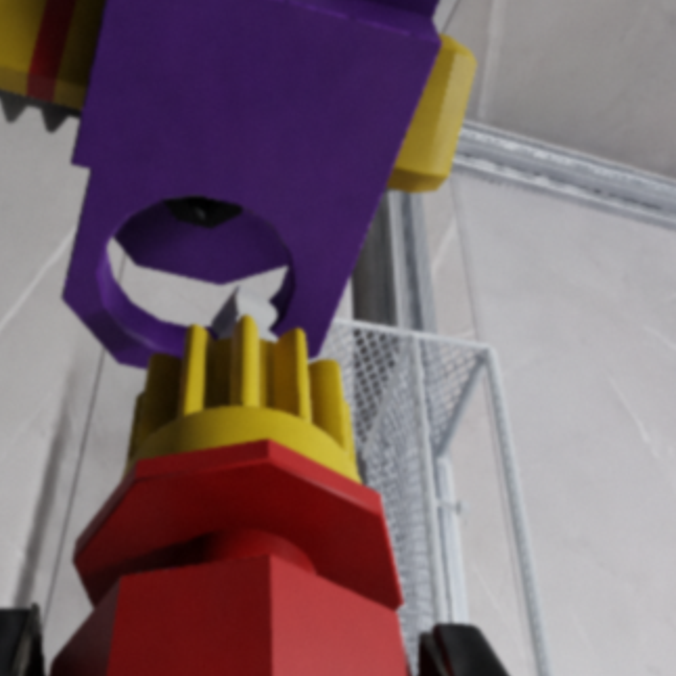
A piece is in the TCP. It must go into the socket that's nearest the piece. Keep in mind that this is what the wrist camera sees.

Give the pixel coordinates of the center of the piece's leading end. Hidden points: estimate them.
(244, 301)
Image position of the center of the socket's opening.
(204, 189)
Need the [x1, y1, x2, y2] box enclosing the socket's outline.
[172, 161, 235, 216]
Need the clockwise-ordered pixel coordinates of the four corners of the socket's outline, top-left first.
(172, 188), (204, 161), (235, 190), (204, 216)
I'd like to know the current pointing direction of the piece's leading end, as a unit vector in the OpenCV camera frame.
[0.03, -0.48, 0.87]
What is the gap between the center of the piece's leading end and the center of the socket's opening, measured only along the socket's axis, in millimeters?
33
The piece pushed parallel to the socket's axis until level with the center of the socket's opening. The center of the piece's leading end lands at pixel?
(246, 191)
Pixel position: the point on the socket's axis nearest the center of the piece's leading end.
(194, 298)
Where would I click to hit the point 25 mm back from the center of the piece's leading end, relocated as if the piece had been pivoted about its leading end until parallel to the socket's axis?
(242, 417)
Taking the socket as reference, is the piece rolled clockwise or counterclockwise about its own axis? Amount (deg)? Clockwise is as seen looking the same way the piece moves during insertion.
15° counterclockwise
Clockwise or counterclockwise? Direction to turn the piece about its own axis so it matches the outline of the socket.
clockwise
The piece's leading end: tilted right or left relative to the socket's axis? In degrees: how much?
0°
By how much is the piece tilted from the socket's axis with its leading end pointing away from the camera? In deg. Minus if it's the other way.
+1
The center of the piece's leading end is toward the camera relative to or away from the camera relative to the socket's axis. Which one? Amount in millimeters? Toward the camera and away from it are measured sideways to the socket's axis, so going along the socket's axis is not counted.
0 mm
